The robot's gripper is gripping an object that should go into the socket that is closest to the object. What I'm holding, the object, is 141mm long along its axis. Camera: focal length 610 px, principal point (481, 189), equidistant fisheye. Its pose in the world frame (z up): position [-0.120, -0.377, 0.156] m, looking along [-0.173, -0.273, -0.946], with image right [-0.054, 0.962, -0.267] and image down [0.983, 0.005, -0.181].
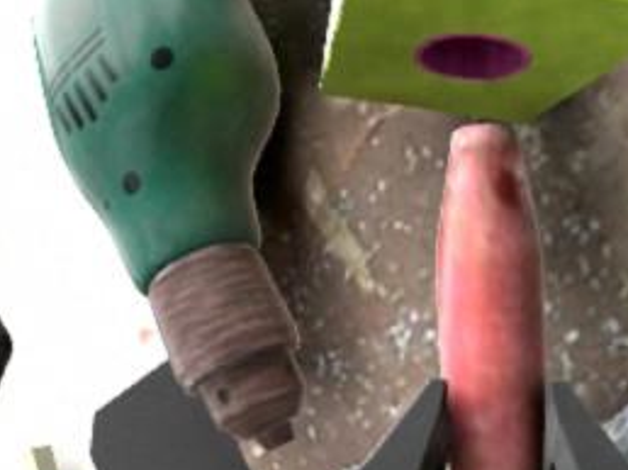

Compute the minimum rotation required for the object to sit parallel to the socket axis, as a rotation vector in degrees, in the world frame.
[0, -1, -5]
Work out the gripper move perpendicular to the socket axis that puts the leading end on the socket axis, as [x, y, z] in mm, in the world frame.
[0.0, -3.0, 0.9]
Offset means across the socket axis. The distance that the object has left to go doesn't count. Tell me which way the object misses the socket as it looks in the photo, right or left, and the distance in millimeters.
Right, 3.1 millimeters
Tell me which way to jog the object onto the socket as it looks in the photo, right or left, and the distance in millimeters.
Left, 3.1 millimeters
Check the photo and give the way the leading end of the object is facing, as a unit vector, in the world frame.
[-1.00, -0.08, 0.01]
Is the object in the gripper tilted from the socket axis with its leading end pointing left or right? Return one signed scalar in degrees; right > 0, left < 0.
-5
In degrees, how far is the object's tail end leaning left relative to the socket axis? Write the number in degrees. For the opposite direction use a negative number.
-5
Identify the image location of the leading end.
(483, 133)
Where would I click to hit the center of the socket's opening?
(472, 59)
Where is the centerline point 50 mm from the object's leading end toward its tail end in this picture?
(490, 395)
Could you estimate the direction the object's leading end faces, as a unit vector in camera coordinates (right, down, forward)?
[-0.03, -0.98, 0.18]
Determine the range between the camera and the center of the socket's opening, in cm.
12.4 cm
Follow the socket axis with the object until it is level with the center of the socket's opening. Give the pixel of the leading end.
(487, 60)
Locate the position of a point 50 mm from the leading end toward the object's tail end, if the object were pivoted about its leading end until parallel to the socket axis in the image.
(469, 394)
